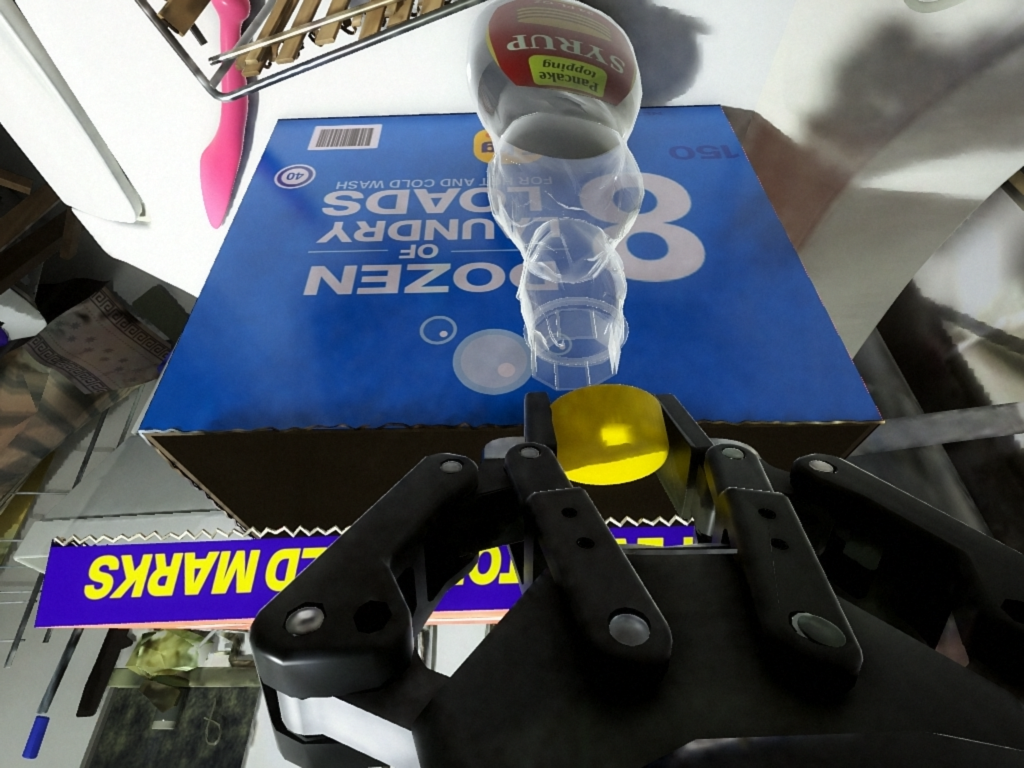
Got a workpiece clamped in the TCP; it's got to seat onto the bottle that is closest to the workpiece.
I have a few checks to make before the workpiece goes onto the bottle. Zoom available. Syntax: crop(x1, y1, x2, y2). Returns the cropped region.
crop(440, 320, 700, 580)
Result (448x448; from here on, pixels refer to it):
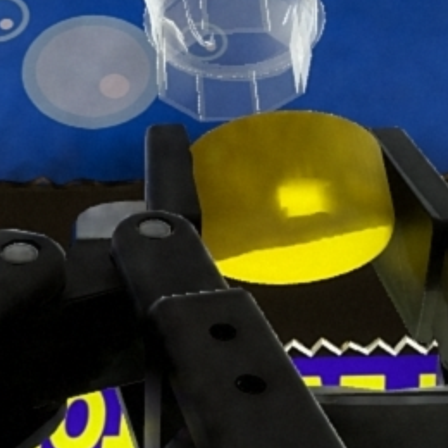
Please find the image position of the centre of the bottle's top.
(233, 77)
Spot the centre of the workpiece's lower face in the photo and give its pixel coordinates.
(279, 165)
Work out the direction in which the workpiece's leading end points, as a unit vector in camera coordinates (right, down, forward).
[-0.02, -0.81, 0.58]
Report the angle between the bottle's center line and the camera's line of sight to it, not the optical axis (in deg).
52 deg
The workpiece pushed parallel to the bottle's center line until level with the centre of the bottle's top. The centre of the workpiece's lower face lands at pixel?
(268, 75)
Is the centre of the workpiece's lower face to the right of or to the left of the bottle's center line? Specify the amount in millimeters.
Right, 6.7 mm
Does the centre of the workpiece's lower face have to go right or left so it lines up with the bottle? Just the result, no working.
Left
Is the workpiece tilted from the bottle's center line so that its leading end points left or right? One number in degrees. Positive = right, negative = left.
-1
